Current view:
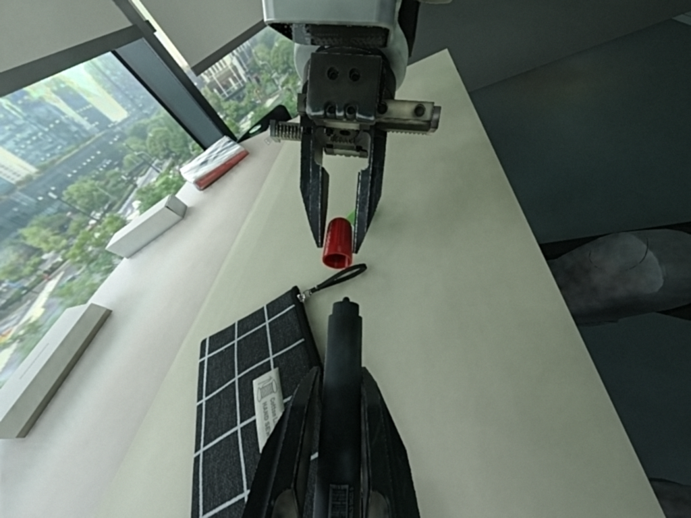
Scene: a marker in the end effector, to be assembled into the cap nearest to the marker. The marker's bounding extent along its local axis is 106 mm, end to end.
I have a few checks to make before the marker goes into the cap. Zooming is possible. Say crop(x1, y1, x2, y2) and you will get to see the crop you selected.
crop(220, 190, 430, 400)
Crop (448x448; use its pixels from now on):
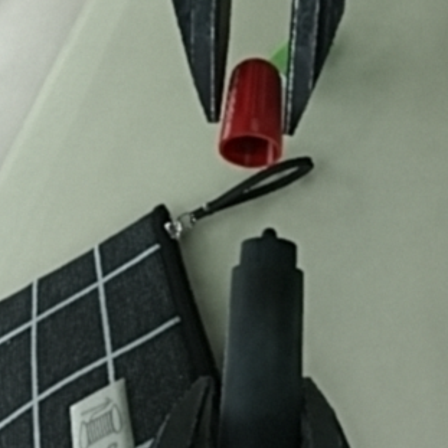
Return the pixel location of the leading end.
[269, 227]
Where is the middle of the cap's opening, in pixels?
[250, 151]
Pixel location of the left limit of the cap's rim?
[222, 149]
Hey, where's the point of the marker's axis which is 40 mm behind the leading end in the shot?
[262, 392]
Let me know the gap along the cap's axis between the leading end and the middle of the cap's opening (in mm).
24.3 mm
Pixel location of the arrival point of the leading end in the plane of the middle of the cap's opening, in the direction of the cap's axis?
[273, 153]
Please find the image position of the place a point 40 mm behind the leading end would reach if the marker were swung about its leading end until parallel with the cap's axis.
[261, 391]
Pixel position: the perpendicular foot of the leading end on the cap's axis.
[244, 225]
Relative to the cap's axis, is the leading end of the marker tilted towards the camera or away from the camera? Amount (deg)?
towards, 5 deg
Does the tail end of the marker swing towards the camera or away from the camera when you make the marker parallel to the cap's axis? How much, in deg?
towards, 5 deg
